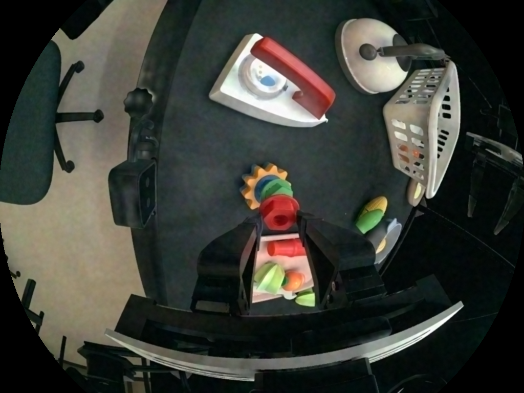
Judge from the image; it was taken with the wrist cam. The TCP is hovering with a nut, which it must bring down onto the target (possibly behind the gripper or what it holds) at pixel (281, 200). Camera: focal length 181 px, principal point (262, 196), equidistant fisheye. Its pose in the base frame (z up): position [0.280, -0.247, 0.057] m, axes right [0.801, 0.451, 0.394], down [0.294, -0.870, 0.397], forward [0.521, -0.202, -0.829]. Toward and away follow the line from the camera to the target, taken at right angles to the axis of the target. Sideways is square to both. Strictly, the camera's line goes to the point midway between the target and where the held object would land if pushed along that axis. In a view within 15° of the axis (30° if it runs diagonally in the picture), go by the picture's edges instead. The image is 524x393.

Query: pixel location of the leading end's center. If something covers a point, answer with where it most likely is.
(278, 209)
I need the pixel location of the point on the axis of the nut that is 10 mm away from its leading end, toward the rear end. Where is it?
(279, 218)
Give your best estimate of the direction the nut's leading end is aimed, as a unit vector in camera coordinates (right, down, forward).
[-0.01, -0.63, 0.78]
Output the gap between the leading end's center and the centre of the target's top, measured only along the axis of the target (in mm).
14.7
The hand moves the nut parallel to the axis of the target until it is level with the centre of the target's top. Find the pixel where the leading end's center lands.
(271, 202)
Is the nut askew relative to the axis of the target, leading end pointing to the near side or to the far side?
far side
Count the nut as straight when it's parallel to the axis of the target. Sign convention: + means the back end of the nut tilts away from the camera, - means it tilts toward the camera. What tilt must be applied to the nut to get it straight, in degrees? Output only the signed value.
+6
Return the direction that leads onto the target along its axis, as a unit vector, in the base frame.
[0.00, 0.00, -1.00]
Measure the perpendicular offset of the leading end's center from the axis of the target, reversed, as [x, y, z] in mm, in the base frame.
[9.5, 5.3, 0.0]
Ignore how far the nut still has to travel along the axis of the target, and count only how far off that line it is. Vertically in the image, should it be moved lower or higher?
Higher
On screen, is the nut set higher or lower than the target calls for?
lower
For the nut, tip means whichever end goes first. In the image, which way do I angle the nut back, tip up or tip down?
Tip down
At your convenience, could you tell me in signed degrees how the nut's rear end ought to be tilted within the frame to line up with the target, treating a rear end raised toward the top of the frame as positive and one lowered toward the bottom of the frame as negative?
+26°
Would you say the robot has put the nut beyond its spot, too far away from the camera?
No
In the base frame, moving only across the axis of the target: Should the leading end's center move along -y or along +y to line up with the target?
+y
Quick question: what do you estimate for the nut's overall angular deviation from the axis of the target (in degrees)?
26
